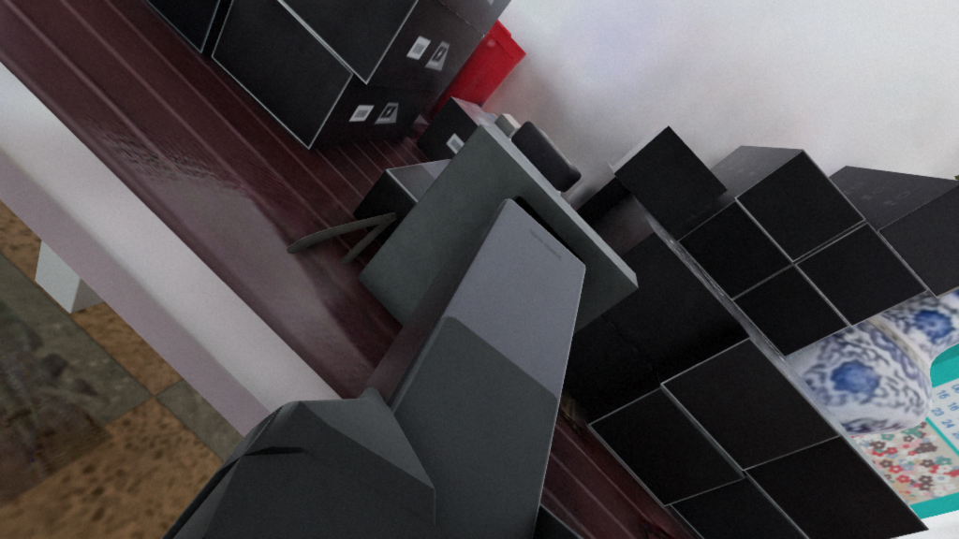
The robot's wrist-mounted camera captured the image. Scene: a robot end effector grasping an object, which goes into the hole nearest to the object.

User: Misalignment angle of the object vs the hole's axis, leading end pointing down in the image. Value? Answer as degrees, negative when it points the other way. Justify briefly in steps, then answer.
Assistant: Leading end at [516, 257]
50 mm back along its center line: [484, 330]
If it were straight, that would be at [486, 292]
The difference has a component of 41.5 px down in the image
At about 2.28 px/mm, that's 41.5 / 2.28 = 18.2 mm
Its back end leans asin(18.2 / 50) = 21° that way, so its leading end points up in the image
Answer: -21
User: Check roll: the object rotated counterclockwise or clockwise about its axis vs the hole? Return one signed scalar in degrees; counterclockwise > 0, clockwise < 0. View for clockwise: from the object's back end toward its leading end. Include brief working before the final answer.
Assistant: Across its leading end, its midline runs from [479, 225] to [551, 287]
Matched to the hole, that would run from [478, 225] to [552, 286]
So it's rolled about 1° clockwise
Answer: -1
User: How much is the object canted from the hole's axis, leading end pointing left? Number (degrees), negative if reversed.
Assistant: -2
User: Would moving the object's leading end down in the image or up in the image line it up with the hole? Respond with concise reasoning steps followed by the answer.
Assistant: Leading end at [516, 257], hole at [518, 260]
Gap along the axis ≈ 14.8 mm
Pushed straight in, it lands at [522, 249]
Its miss has a component of 10.8 px up in the image
Scale that way ≈ 1.74 px/mm
Offset = 10.8 / 1.74 = 6.2 mm
Answer: Down
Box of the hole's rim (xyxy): [457, 193, 587, 319]
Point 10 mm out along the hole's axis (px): [514, 265]
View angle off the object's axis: 41 deg
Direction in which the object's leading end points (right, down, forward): [0.33, -0.63, 0.70]
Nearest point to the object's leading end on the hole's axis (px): [512, 268]
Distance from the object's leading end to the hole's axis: 6.5 mm
